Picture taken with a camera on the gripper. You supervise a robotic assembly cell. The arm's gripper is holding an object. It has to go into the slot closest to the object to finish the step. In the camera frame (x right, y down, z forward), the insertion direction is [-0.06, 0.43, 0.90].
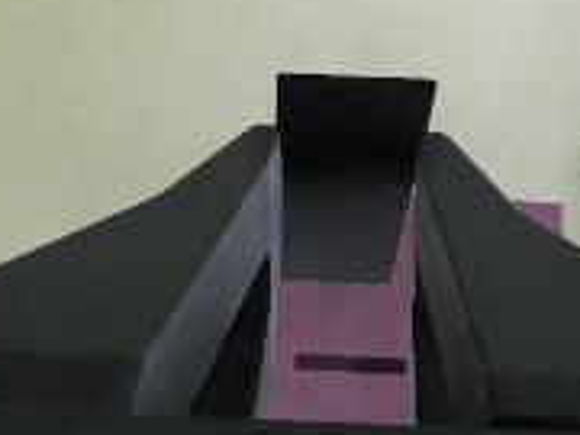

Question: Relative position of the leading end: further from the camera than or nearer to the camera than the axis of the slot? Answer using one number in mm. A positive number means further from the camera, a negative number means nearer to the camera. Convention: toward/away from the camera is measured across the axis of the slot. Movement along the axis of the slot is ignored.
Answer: -1.8

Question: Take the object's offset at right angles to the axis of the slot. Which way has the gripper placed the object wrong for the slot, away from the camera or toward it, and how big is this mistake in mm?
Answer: Toward the camera, 1.8 mm.

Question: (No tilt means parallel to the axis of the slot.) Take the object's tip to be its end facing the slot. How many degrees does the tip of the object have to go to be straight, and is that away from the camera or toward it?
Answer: 8°, toward the camera

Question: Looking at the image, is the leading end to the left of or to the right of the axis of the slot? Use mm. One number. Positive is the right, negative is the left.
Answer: -3.5

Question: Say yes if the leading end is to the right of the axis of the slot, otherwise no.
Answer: No

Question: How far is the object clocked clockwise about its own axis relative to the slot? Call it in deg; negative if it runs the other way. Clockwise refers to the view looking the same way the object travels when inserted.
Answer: -1

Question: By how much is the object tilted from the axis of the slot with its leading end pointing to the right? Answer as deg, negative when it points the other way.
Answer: -1
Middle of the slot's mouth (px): (350, 364)
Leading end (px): (332, 278)
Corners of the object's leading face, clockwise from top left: (272, 271), (392, 275), (391, 286), (272, 281)
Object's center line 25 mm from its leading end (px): (341, 207)
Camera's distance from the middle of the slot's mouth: 23.8 cm
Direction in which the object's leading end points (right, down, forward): [-0.06, 0.30, 0.95]
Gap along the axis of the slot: 30.2 mm
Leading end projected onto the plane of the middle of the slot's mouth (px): (324, 373)
